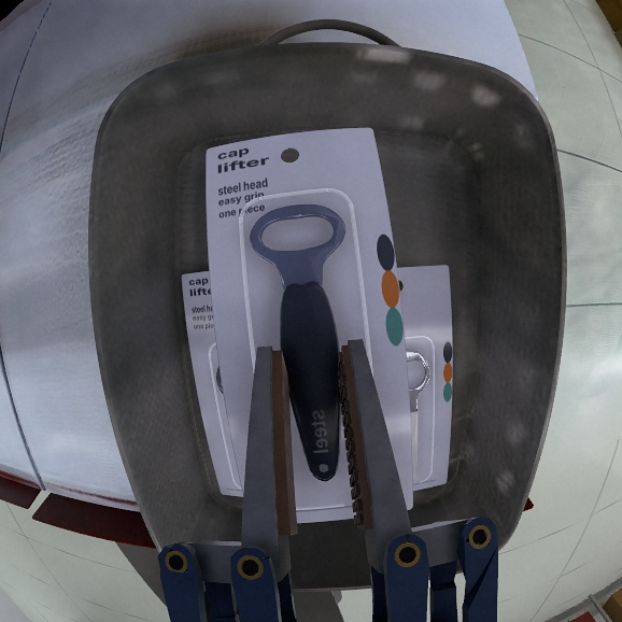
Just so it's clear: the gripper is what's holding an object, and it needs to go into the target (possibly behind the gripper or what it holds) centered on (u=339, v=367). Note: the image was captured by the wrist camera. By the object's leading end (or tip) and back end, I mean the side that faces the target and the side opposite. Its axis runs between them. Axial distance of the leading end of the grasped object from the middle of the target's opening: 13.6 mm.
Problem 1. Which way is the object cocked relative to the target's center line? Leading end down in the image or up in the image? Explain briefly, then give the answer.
Leading end at [307, 327]
10 mm back along its center line: [306, 328]
If it were straight, that would be at [307, 332]
The difference has a component of 4.2 px up in the image
At about 2.99 px/mm, that's 4.2 / 2.99 = 1.4 mm
Its back end leans asin(1.4 / 10) = 8° that way, so its leading end points down in the image
Answer: down
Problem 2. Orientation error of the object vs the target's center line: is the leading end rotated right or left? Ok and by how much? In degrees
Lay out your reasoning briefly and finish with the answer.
Leading end at [307, 327]
10 mm back along its center line: [306, 328]
If it were straight, that would be at [307, 332]
The difference has a component of 0.6 px left
At about 3.02 px/mm, that's 0.6 / 3.02 = 0.2 mm
Its back end leans asin(0.2 / 10) = 1° that way, so its leading end points right
Answer: 1° right
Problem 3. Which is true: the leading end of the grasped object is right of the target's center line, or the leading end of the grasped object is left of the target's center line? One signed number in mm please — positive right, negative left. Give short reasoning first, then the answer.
Leading end at [307, 327], target at [339, 367]
Gap along the axis ≈ 13.6 mm
Pushed straight in, it lands at [308, 322]
Its miss has a component of 30.9 px left
Scale that way ≈ 2.44 px/mm
Offset = 30.9 / 2.44 = 12.7 mm
Answer: -12.7
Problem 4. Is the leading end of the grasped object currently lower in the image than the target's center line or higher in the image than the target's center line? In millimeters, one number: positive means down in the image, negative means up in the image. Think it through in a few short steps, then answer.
Leading end at [307, 327], target at [339, 367]
Gap along the axis ≈ 13.6 mm
Pushed straight in, it lands at [308, 322]
Its miss has a component of 45.2 px up in the image
Scale that way ≈ 2.39 px/mm
Offset = 45.2 / 2.39 = 18.9 mm
Answer: -18.9
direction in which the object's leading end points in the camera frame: [-0.01, -0.06, 1.00]
